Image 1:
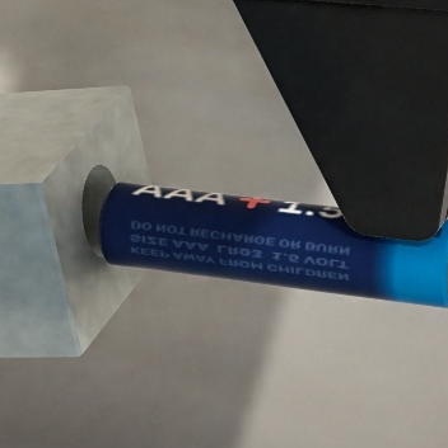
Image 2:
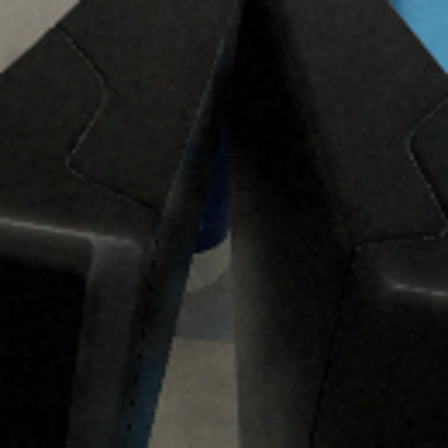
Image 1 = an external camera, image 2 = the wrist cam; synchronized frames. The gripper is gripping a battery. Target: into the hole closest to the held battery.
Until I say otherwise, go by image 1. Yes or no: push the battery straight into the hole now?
No. Swing the battery's rear end 8.5° toward the top of the picture and 3.6° to the near side, pivoting on its leading end. Shift the battery 1.6 mm toward the top of the picture. Then guide it straight in.
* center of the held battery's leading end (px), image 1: (112, 222)
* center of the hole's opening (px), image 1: (101, 210)
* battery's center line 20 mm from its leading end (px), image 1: (258, 240)
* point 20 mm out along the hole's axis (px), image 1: (244, 205)
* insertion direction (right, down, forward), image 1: [-0.89, 0.06, 0.46]
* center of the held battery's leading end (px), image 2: (180, 216)
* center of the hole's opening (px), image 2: (174, 237)
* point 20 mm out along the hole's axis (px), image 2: (199, 104)
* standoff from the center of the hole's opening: 1.3 mm
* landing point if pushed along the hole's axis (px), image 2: (179, 224)
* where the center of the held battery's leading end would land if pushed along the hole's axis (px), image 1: (103, 223)
